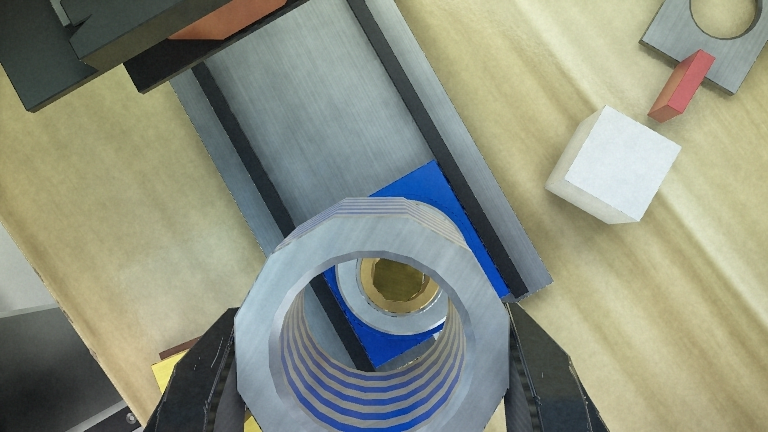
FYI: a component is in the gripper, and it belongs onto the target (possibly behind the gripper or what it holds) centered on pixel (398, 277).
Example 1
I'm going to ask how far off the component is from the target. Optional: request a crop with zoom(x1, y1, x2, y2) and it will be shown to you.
zoom(230, 132, 530, 432)
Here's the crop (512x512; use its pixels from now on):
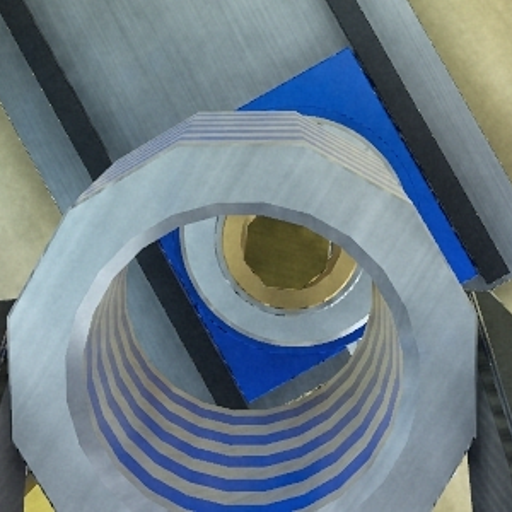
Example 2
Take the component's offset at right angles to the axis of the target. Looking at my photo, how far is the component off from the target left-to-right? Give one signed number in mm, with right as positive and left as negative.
-4.9 mm
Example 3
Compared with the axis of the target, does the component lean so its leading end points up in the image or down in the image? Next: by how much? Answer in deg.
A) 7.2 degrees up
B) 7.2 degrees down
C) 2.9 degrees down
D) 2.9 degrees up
A
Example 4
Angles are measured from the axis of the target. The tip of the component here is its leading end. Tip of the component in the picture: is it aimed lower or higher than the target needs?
higher
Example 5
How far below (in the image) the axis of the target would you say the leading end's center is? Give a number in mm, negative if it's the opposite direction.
+5.0
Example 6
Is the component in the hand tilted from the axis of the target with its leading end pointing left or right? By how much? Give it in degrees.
left, 1.8 degrees
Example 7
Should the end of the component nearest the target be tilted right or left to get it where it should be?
right
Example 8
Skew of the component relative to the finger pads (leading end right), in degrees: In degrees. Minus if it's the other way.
+0.6
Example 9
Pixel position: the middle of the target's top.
(287, 247)
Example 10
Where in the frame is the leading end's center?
(248, 287)
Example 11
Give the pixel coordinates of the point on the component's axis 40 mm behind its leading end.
(243, 366)
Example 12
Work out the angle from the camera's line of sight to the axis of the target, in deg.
2.8 degrees
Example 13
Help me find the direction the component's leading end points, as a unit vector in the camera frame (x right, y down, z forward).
[0.00, -0.09, 1.00]
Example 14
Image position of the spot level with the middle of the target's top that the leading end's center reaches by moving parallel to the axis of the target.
(250, 284)
